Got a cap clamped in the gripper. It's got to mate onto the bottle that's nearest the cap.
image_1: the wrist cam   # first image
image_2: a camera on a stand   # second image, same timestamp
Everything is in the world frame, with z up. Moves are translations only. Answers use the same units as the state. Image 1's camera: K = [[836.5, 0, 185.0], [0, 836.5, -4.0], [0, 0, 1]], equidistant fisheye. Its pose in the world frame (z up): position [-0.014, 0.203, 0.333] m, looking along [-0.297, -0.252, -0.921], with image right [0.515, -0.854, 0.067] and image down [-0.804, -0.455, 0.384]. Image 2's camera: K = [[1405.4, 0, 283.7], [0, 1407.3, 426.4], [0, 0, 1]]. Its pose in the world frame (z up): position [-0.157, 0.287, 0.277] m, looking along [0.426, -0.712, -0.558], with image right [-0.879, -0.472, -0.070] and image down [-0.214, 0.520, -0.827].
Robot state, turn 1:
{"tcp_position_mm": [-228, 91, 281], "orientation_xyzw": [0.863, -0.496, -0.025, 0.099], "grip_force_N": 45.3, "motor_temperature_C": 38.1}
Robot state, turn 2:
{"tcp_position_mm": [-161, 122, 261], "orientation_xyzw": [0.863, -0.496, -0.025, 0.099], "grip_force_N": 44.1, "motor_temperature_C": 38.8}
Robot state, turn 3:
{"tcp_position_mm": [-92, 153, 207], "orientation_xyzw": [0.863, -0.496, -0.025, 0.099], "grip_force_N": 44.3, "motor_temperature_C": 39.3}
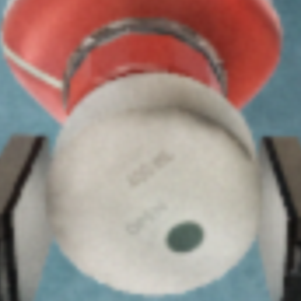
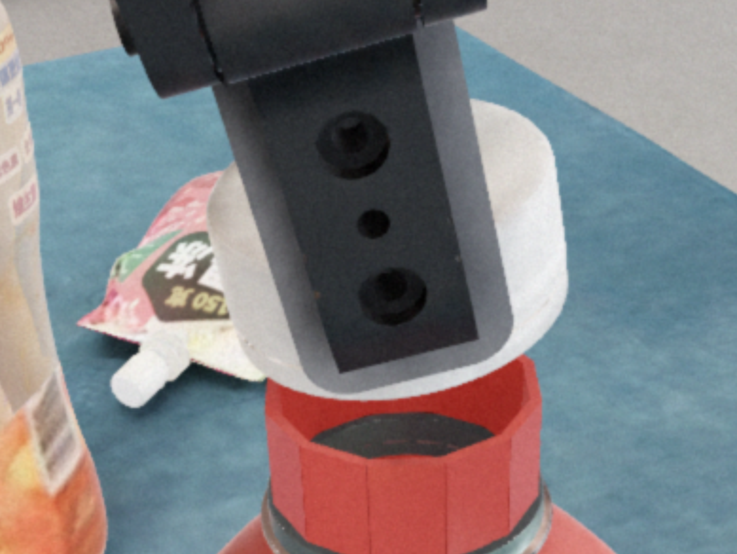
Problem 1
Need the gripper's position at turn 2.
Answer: [-161, 122, 261]

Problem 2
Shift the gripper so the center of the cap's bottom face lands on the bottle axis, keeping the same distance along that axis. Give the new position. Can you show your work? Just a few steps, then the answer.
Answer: Now at [-92, 153, 207]
Move by [-1, 2, 0]
x: -92 - 1 = -93
y: 153 + 2 = 155
z: 207 + 0 = 207
=> [-93, 155, 207]

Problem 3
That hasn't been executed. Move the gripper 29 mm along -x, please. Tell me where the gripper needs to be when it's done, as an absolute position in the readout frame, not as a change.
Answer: [-121, 153, 207]
